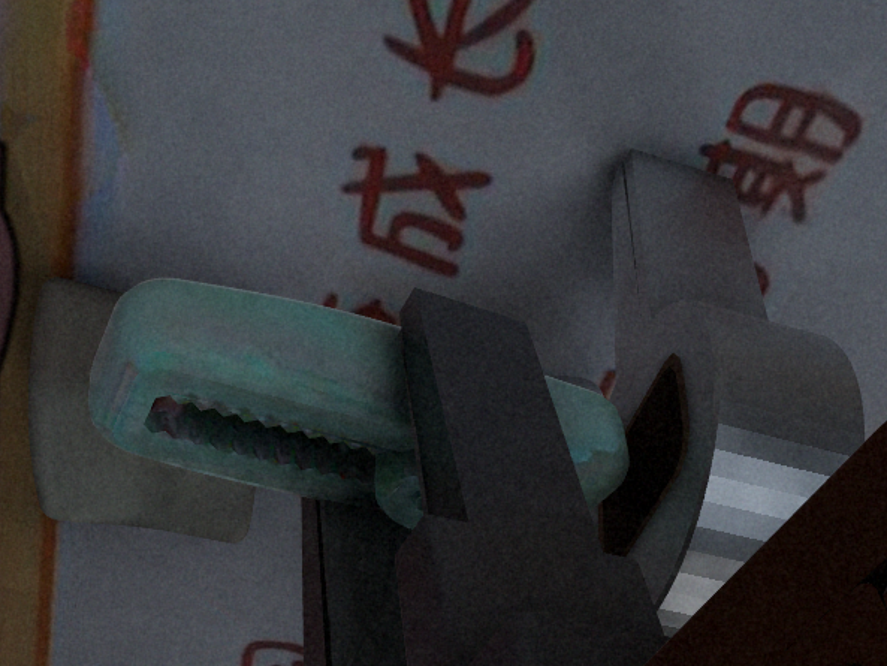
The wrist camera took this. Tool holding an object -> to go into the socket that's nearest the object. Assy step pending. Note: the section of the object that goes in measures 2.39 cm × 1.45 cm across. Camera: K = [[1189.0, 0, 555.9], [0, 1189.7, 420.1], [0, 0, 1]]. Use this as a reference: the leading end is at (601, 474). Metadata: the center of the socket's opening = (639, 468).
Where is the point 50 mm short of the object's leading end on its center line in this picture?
(264, 392)
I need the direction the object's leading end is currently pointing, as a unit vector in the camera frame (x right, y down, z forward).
[0.86, 0.22, 0.46]
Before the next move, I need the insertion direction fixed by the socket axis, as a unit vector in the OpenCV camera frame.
[0.94, 0.23, 0.25]
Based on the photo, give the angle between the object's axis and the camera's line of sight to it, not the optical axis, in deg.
60°
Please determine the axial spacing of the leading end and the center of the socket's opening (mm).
5.5 mm
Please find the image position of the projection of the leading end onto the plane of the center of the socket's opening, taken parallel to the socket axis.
(636, 482)
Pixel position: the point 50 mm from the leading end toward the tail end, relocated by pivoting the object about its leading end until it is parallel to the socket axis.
(252, 393)
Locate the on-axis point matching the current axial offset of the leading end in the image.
(603, 459)
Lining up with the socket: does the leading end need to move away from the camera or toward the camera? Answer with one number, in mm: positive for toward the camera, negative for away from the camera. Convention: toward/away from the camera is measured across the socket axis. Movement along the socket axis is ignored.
-0.3
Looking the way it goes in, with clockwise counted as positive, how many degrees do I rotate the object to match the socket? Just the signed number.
-7
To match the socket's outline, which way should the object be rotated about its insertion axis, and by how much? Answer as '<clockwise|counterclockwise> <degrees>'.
counterclockwise 7
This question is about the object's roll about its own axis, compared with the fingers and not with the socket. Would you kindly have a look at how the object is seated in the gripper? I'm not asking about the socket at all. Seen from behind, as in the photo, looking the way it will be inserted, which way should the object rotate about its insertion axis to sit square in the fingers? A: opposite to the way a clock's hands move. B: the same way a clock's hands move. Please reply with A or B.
A
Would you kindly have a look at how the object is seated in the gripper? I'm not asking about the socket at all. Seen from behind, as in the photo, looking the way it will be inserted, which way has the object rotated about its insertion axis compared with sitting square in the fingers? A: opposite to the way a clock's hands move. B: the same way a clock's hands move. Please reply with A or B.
B
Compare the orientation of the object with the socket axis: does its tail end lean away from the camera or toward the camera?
toward
